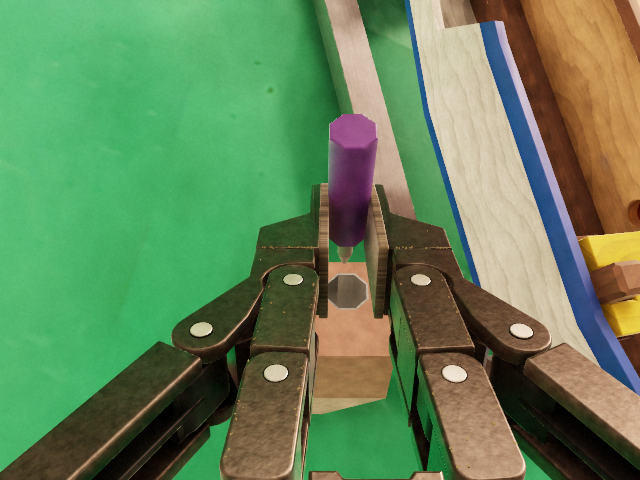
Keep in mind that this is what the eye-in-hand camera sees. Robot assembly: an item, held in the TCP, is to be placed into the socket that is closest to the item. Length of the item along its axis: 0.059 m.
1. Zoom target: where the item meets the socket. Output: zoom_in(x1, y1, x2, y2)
zoom_in(270, 160, 440, 330)
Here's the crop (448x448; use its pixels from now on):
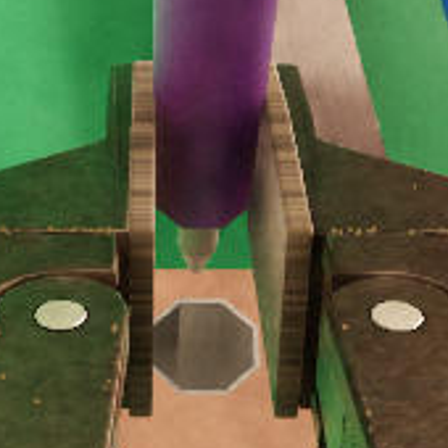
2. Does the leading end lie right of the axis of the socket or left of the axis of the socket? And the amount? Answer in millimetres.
left, 1.4 mm
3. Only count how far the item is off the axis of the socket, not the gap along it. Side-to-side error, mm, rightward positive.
-1.4 mm
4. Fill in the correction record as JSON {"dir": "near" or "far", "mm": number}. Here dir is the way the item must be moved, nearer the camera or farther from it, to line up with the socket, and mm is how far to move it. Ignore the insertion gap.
{"dir": "near", "mm": 3.2}
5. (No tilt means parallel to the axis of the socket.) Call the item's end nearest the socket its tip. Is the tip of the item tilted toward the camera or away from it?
away
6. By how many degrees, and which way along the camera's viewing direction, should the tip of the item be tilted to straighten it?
5° toward the camera
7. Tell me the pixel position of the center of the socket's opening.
(202, 345)
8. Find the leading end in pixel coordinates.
(195, 267)
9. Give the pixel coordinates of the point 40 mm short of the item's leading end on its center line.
(210, 56)
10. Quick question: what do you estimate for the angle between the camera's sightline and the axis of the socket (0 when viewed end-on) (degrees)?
33 degrees
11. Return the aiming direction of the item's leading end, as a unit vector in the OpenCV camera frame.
[0.00, 0.54, 0.84]
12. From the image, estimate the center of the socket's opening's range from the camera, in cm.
19.5 cm
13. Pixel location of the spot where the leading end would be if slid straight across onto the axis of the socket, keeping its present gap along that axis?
(206, 291)
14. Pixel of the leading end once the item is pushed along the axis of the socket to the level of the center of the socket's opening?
(192, 323)
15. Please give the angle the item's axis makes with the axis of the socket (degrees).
5 degrees
